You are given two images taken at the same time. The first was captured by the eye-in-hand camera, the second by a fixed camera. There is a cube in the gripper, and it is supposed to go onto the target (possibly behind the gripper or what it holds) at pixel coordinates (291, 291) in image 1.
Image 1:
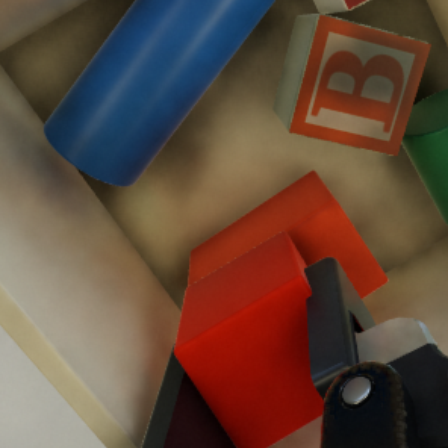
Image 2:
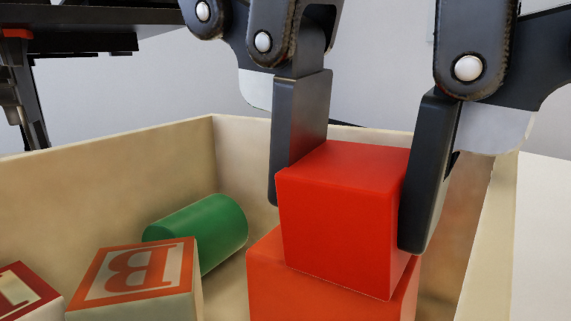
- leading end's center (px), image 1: (262, 302)
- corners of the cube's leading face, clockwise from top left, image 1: (184, 287), (284, 228), (338, 317), (241, 375)
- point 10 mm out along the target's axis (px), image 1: (298, 313)
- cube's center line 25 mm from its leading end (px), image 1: (271, 359)
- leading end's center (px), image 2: (353, 252)
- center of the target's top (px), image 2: (334, 247)
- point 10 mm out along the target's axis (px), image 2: (334, 217)
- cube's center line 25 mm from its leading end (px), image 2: (351, 174)
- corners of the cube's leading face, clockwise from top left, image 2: (330, 217), (420, 239), (388, 304), (283, 267)
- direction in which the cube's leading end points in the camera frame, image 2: [0.10, 0.92, 0.37]
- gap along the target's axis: 0.0018 m
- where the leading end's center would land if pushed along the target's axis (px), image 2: (353, 258)
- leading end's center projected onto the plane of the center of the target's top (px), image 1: (262, 299)
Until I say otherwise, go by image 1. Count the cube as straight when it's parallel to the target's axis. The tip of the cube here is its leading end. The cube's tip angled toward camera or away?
away
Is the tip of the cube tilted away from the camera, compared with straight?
Yes
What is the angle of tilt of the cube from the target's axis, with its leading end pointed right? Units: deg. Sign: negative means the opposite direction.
1
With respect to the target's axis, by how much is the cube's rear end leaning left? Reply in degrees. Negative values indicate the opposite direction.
1
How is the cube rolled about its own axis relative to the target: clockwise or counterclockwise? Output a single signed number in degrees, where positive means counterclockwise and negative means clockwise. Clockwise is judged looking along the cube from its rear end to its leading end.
-4
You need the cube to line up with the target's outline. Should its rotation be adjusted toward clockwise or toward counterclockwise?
It should be adjusted toward counterclockwise.
